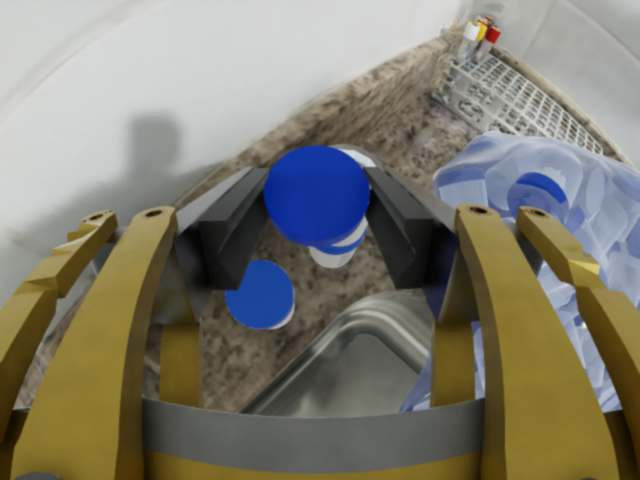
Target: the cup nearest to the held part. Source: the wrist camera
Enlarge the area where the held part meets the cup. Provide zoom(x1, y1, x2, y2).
zoom(160, 90, 410, 340)
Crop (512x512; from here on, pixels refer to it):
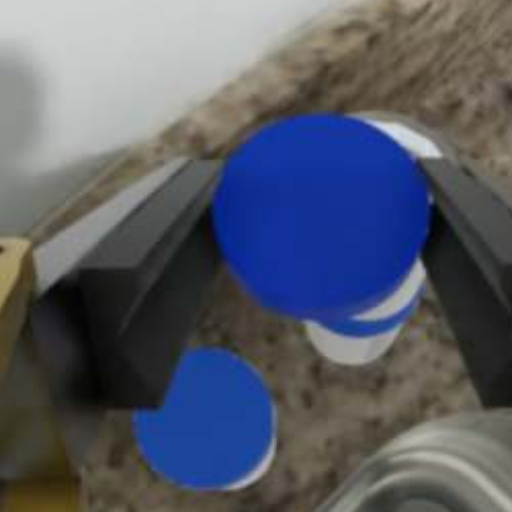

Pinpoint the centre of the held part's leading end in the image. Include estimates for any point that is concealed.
(321, 222)

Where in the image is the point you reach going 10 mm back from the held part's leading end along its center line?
(321, 201)

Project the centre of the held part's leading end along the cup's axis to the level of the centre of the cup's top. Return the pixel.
(320, 248)

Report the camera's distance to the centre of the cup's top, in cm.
15.2 cm

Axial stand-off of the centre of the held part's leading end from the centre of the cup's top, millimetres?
12.8 mm

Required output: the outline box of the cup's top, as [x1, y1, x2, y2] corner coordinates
[303, 122, 453, 245]

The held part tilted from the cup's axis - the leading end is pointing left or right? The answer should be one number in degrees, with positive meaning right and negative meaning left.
-0.5

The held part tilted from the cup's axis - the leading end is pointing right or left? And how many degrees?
Left, 0.5 degrees

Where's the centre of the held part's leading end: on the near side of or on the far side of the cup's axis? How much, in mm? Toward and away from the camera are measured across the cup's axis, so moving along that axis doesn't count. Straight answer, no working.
Near side, 22.0 mm

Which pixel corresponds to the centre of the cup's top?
(379, 178)

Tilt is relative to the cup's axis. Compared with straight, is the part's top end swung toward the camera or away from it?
The top end is swung toward the camera.

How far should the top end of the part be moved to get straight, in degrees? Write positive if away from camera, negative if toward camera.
+4.6°

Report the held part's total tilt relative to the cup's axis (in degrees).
4.6 degrees
